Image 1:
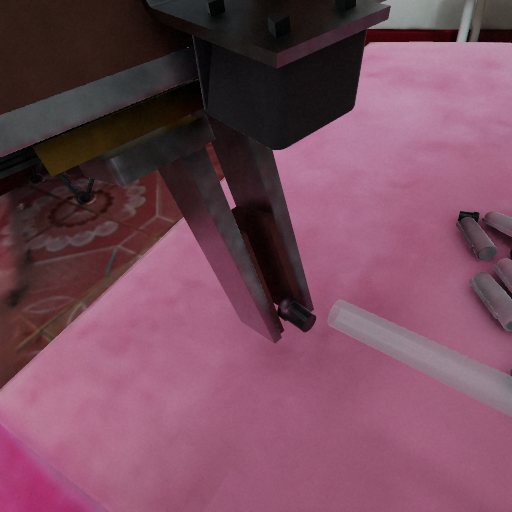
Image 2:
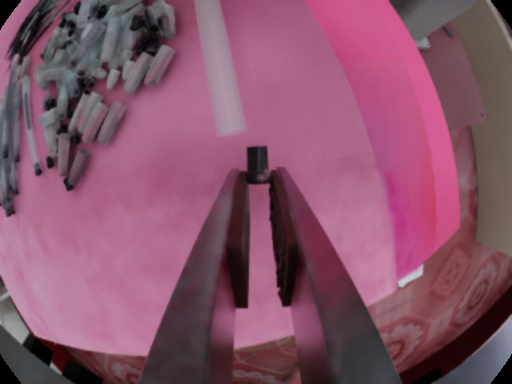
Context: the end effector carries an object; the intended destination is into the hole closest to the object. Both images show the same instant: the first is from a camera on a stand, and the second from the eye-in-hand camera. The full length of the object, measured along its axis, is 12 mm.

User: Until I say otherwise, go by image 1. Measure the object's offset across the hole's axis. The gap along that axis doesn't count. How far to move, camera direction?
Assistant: 1.2 mm away from the camera.
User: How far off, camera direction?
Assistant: 1.2 mm too close to the camera.
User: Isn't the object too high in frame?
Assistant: No
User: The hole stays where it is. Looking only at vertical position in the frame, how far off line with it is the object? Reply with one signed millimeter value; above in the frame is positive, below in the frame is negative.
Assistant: -7.3 mm
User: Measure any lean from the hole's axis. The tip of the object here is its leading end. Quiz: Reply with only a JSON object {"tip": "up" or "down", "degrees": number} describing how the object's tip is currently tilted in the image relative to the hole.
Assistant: {"tip": "down", "degrees": 8}
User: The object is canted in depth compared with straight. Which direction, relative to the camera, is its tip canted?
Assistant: Toward the camera
